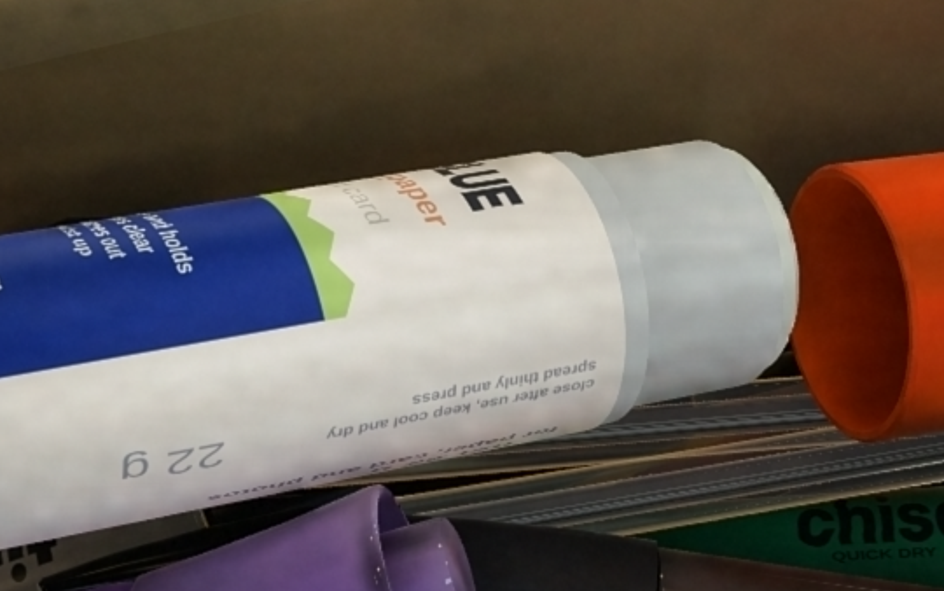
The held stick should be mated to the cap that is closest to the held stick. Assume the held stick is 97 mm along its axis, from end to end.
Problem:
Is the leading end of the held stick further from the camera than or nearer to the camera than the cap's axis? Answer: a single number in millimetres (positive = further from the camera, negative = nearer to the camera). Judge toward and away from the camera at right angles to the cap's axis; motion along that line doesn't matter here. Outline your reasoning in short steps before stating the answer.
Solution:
Leading end at (741, 258), cap at (844, 303)
Gap along the axis ≈ 9.6 mm
Pushed straight in, it lands at (830, 248)
Its miss has a component of 6.8 px further from the camera
Scale that way ≈ 4.69 px/mm
Offset = 6.8 / 4.69 = 1.4 mm
=> 1.4
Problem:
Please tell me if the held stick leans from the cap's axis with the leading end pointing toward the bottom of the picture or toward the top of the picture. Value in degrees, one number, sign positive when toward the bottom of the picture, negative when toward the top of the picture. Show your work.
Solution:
Leading end at (741, 258)
50 mm back along its center line: (260, 337)
If it were straight, that would be at (239, 314)
The difference has a component of 25.2 px toward the bottom of the picture
At about 11.28 px/mm, that's 25.2 / 11.28 = 2.2 mm
Its rear end leans asin(2.2 / 50) = 3° that way, so its leading end points toward the top of the picture
=> -3
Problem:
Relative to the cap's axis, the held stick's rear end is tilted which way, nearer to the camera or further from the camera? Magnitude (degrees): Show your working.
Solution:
If it were straight, the held stick would be seen about 65° from end-on
It's seen about 59° from end-on
Its rear end leans 65 - 59 = 6° nearer to the camera, so its leading end points further from the camera
=> 6° nearer
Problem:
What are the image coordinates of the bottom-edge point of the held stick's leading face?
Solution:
(760, 373)
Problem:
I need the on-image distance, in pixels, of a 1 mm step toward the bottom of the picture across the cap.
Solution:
10.4
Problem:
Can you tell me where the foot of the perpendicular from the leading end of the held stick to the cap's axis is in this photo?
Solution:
(755, 314)
